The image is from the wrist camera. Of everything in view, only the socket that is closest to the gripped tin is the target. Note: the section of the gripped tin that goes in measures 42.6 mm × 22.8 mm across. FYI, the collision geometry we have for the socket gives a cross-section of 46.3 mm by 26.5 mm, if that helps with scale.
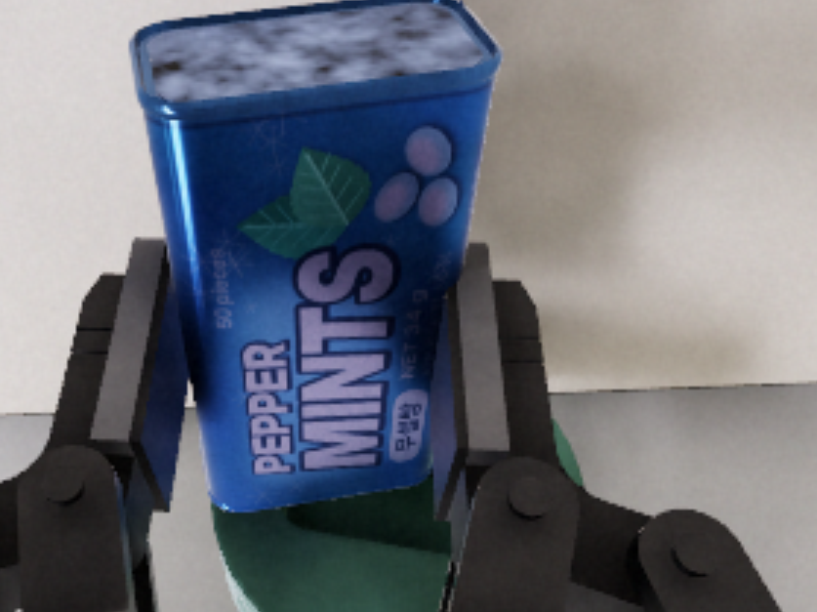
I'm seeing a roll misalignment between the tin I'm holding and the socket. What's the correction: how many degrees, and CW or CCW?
22° CW
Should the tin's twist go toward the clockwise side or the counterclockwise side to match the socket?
clockwise
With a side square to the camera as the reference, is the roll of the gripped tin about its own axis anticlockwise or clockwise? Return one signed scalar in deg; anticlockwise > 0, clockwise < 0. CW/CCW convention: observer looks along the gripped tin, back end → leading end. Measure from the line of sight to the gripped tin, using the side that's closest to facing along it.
12
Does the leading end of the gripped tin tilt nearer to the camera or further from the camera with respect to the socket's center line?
nearer
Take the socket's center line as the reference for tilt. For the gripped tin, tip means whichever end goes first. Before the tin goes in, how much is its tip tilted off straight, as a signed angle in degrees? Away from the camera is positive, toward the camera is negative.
-10°
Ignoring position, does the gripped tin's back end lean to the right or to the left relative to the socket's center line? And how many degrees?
1° left
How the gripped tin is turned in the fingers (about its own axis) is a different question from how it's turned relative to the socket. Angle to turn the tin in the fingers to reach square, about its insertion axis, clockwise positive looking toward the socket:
+14°
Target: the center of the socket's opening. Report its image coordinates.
(397, 484)
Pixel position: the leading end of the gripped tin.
(314, 452)
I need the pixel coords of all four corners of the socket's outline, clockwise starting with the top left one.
(298, 412), (515, 447), (507, 565), (272, 523)
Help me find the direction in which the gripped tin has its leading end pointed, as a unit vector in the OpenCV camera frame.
[0.01, 0.65, 0.76]
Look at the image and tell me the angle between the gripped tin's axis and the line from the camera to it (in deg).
39
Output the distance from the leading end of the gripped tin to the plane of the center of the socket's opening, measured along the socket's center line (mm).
13
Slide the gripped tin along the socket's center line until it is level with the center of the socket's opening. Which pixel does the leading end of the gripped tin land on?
(314, 484)
